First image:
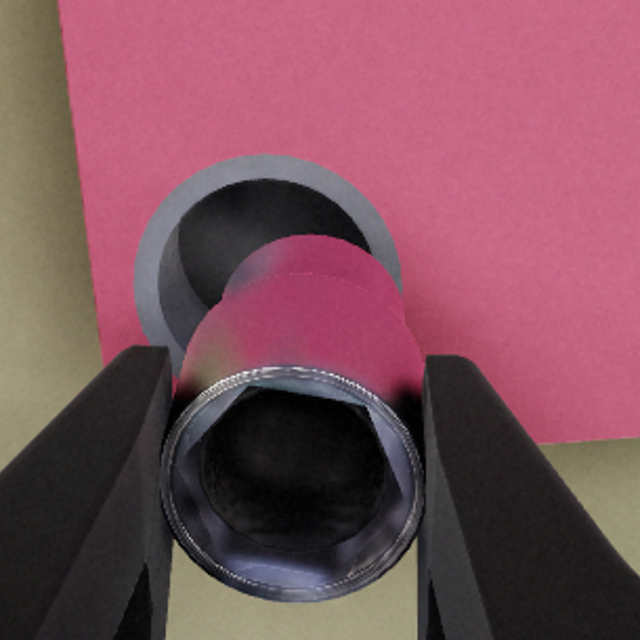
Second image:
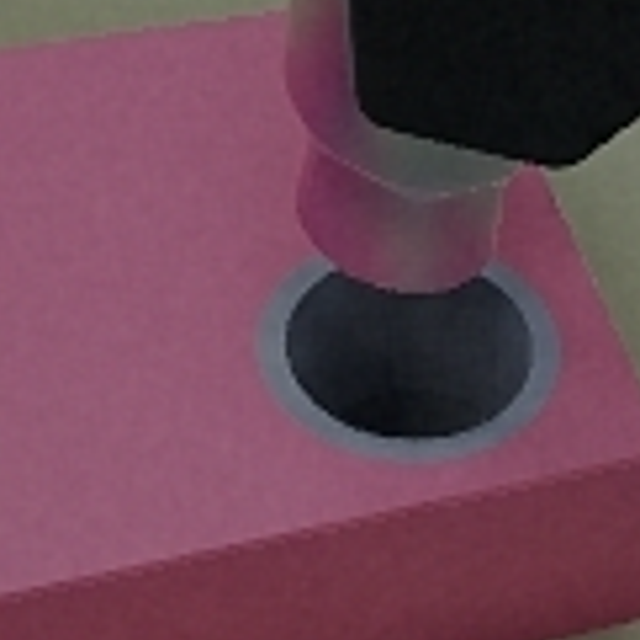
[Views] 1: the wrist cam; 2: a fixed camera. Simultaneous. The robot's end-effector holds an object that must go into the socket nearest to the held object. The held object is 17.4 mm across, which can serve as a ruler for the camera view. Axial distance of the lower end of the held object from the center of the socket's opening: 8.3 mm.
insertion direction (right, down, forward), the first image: [0.07, -0.16, 0.98]
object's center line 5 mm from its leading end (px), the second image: (406, 163)
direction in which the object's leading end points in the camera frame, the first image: [0.09, -0.31, 0.95]
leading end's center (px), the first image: (312, 317)
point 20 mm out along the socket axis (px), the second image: (401, 123)
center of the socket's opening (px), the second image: (410, 344)
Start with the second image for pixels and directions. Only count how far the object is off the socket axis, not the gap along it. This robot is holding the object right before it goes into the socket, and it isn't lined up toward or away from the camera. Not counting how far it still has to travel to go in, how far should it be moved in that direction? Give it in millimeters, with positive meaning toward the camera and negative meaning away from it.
+4.0 mm
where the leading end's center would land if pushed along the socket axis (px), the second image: (401, 304)
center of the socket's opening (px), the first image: (267, 286)
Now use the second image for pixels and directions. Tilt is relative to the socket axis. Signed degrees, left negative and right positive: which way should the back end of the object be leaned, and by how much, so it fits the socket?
-8.9°
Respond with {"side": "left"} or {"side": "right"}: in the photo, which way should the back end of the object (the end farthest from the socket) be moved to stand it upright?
{"side": "left"}
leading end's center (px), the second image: (397, 218)
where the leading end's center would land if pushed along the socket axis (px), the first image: (315, 288)
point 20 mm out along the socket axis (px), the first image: (249, 363)
